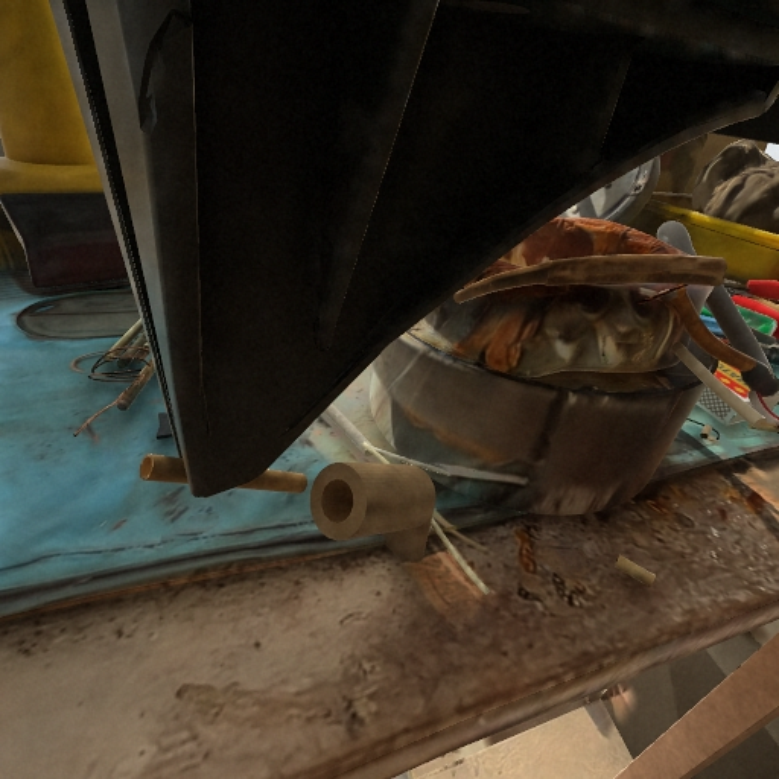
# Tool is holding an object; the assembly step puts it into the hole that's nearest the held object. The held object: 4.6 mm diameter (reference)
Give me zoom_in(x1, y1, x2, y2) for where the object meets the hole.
zoom_in(220, 410, 380, 570)
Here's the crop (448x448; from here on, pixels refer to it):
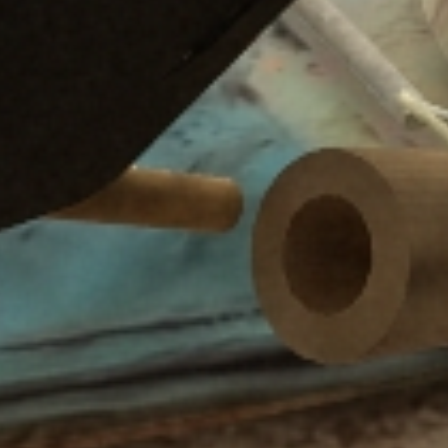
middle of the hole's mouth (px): (326, 253)
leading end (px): (224, 205)
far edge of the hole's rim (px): (282, 254)
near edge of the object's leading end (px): (243, 204)
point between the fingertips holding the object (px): (110, 133)
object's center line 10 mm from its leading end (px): (129, 195)
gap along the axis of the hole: 0.2 cm
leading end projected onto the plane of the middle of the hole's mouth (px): (238, 205)
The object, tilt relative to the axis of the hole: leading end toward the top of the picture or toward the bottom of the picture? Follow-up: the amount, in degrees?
5° down
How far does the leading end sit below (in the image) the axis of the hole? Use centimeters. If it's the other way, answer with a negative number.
-0.4
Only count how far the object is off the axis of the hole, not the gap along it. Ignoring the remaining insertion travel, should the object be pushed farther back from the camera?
No.
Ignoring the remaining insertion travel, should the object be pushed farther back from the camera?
No.
